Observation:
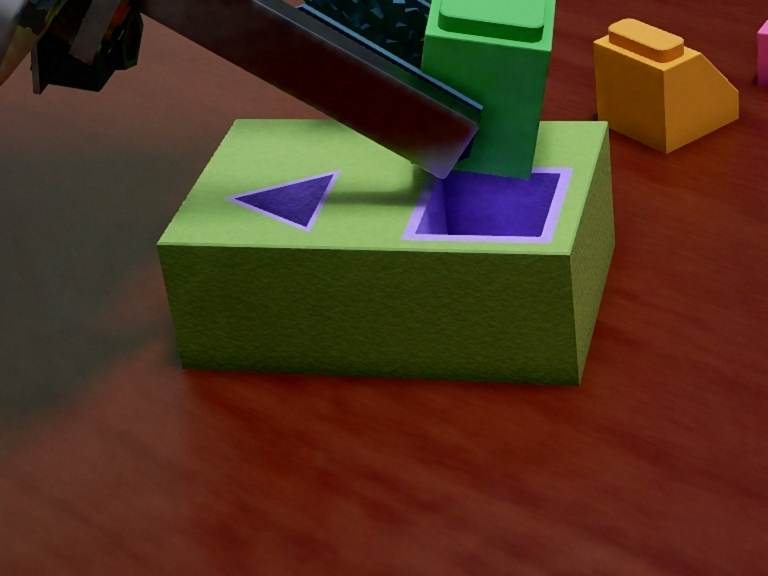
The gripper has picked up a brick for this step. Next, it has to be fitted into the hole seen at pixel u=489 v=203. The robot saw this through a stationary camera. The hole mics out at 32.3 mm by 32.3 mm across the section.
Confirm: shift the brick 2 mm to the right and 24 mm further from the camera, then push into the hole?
No. That move goes the wrong way. Swing the brick's back end 12° to the left and 4° further from the camera, pivoting on its leading end. Roll it 7° clockwise, as seen from its back end. Move the brick 2 mm to the right and 24 mm nearer to the camera. Then push it straight in.
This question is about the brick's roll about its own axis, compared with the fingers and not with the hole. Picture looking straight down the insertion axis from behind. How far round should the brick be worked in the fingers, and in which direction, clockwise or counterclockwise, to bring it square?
6° clockwise
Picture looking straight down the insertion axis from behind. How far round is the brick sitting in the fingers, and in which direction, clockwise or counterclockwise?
6° counterclockwise
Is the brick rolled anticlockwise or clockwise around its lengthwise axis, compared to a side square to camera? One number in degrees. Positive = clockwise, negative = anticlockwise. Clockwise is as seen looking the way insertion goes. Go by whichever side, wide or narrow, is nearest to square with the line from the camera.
0
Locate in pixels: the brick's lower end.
[474, 140]
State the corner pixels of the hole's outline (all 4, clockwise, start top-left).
[441, 171], [560, 173], [540, 236], [414, 234]
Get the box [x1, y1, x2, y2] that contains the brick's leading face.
[409, 103, 536, 180]
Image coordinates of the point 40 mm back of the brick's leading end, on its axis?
[493, 7]
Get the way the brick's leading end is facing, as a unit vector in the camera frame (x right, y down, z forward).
[-0.09, 0.80, 0.59]
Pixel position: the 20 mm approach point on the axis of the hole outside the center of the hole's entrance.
[482, 134]
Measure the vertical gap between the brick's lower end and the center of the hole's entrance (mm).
6 mm
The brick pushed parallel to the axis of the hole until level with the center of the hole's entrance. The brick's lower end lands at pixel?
[476, 160]
